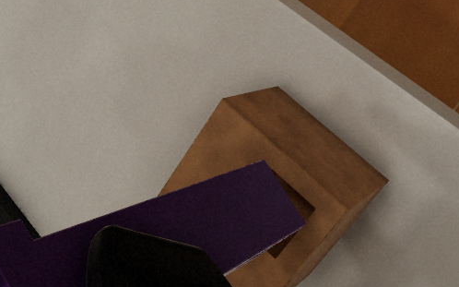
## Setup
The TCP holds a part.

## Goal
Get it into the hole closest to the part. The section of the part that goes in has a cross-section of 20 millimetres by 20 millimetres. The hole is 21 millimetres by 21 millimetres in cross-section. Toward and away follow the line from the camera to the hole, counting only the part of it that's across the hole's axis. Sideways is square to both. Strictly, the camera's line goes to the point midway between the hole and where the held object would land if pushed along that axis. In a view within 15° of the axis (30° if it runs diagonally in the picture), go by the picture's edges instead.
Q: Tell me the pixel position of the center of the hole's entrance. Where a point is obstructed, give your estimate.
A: (268, 209)
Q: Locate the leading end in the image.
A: (260, 209)
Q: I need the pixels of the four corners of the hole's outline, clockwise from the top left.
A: (261, 159), (316, 208), (275, 259), (224, 210)
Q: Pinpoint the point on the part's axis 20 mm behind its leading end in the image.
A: (224, 226)
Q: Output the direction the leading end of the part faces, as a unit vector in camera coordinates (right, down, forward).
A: [0.51, -0.11, 0.85]
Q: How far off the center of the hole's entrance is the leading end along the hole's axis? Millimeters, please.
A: 16.8 mm
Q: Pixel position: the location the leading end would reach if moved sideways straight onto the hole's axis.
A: (242, 224)
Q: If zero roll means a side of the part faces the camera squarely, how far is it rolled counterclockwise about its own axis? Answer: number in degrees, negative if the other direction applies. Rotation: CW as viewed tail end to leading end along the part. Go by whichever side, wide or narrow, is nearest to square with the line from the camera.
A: 7.7
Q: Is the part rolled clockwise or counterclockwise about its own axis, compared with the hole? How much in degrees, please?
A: 15.9 degrees clockwise
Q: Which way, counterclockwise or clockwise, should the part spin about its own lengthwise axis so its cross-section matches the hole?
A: Counterclockwise
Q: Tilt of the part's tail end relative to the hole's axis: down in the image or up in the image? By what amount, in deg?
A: 1.5 degrees up
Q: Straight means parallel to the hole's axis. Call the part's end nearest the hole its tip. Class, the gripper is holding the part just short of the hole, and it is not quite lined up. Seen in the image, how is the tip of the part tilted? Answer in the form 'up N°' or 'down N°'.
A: down 1.5°
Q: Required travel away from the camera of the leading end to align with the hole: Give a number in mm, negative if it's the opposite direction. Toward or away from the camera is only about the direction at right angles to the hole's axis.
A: 7.3
